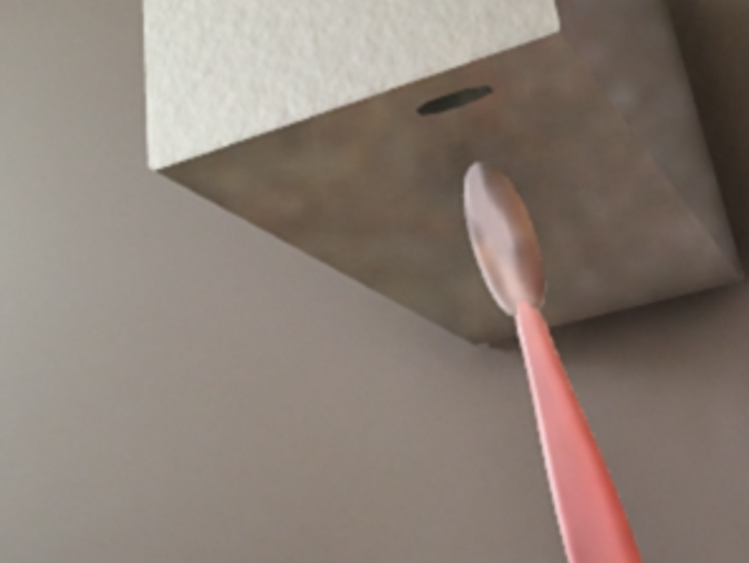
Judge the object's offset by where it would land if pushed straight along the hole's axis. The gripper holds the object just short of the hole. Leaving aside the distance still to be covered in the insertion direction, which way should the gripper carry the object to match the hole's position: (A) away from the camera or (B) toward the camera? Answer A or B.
B
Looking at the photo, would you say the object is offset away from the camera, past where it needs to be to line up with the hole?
Yes
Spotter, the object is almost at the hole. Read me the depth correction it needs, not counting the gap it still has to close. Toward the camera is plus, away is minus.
+11.6 mm
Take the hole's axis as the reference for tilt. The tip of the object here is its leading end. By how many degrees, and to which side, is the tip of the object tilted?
7° to the left
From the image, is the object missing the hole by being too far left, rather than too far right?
No
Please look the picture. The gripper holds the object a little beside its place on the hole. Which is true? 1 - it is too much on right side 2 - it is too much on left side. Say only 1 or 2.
1
